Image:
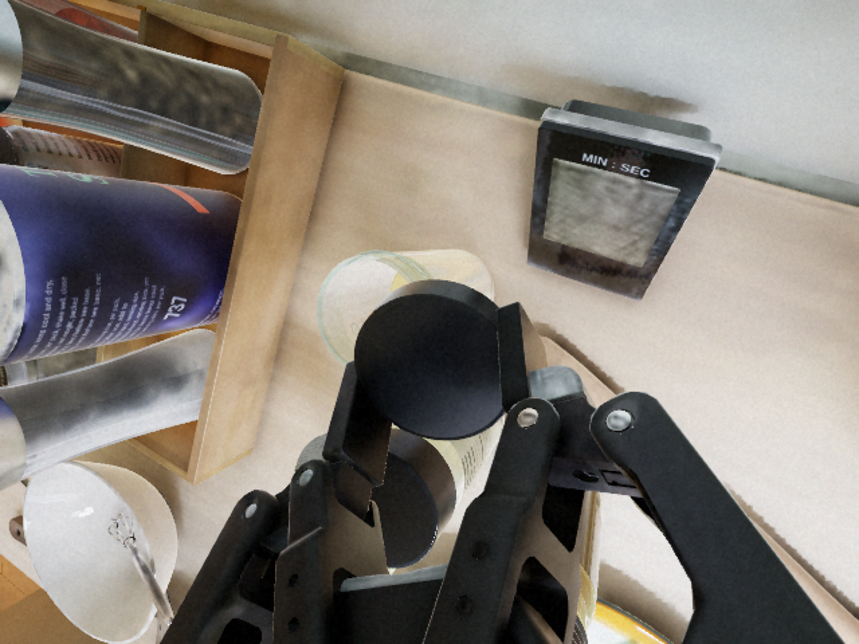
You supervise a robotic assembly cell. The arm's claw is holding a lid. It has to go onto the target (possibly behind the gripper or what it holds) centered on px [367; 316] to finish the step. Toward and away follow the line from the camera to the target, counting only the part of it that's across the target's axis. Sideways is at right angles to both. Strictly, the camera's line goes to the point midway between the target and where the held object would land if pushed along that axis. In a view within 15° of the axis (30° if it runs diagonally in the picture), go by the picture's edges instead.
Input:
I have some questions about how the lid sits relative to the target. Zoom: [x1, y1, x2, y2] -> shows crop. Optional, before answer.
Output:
[170, 80, 700, 610]
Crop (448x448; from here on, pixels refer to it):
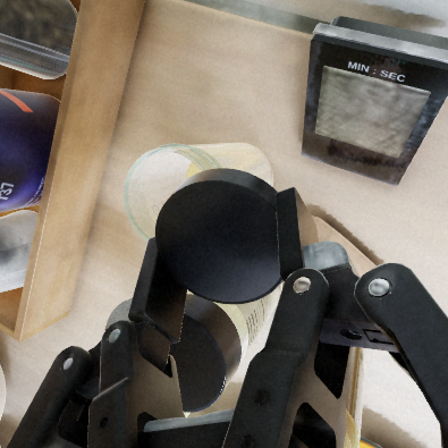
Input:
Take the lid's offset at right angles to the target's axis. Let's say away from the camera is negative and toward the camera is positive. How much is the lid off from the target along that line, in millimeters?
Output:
+27.8 mm
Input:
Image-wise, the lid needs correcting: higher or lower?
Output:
Higher
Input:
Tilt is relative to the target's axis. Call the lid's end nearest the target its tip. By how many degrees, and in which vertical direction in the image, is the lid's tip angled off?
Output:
16° up
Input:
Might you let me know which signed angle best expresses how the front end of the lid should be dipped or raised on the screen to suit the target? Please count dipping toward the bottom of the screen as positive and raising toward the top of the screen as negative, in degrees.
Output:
+16°
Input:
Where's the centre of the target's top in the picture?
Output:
[166, 199]
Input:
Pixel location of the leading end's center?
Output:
[228, 231]
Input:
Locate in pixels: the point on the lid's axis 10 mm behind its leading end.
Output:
[222, 244]
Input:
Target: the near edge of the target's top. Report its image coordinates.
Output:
[210, 179]
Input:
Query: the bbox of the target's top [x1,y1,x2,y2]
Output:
[122, 146, 214, 250]
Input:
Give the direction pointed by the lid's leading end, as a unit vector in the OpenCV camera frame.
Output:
[0.25, -0.41, 0.88]
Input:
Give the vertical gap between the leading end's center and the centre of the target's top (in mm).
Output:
13.9
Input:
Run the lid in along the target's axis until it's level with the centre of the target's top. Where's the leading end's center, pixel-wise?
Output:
[240, 223]
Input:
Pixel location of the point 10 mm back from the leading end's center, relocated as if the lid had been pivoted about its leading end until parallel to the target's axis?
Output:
[218, 237]
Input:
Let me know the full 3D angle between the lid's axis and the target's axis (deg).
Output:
16
